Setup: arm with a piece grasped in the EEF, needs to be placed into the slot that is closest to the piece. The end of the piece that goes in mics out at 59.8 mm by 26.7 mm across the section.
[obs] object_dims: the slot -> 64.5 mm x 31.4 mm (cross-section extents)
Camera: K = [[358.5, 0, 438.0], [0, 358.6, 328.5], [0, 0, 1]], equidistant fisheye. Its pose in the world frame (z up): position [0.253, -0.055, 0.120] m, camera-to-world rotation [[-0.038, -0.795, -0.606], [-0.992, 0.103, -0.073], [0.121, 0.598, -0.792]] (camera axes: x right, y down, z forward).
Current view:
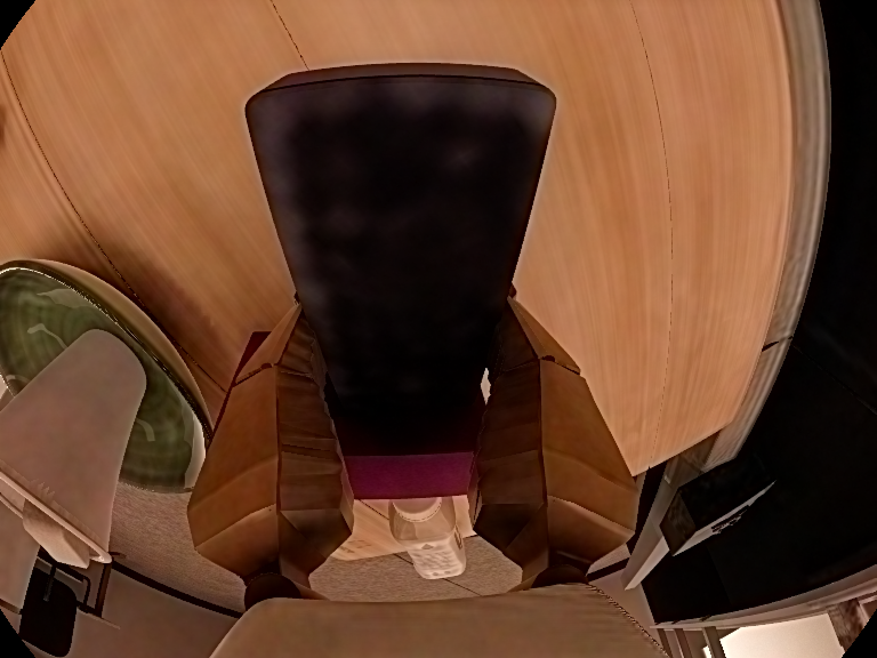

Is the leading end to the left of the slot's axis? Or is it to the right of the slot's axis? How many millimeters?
right, 34.7 mm

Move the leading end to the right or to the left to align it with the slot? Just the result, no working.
left

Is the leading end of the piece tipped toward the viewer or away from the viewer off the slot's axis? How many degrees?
away, 12.5 degrees

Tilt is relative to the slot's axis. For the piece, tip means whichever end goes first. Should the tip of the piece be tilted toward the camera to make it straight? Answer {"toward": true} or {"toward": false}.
{"toward": true}

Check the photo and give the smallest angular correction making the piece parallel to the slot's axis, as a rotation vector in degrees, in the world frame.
[2, 13, -4]

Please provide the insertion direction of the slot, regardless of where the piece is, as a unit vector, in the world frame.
[-0.99, 0.12, 0.00]

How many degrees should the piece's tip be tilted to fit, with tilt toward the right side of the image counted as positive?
-4.4°

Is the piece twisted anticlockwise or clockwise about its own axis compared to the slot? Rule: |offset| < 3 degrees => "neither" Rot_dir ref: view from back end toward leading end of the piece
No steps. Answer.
neither

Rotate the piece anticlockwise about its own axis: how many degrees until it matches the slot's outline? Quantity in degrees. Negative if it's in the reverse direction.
1.2

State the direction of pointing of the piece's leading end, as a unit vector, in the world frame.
[-0.97, 0.05, -0.22]

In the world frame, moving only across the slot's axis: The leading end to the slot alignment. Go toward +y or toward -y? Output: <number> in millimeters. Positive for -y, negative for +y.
-34.6
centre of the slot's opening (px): [333, 390]
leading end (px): [408, 384]
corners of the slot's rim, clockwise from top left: [275, 367], [400, 367], [403, 416], [261, 415]
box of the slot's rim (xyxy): [261, 367, 403, 416]
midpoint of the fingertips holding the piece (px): [405, 310]
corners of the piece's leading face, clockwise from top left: [349, 363], [464, 358], [472, 407], [346, 412]
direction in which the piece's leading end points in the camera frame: [-0.04, 0.65, 0.76]
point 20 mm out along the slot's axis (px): [328, 358]
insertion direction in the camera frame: [-0.08, 0.80, 0.59]
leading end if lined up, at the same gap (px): [332, 384]
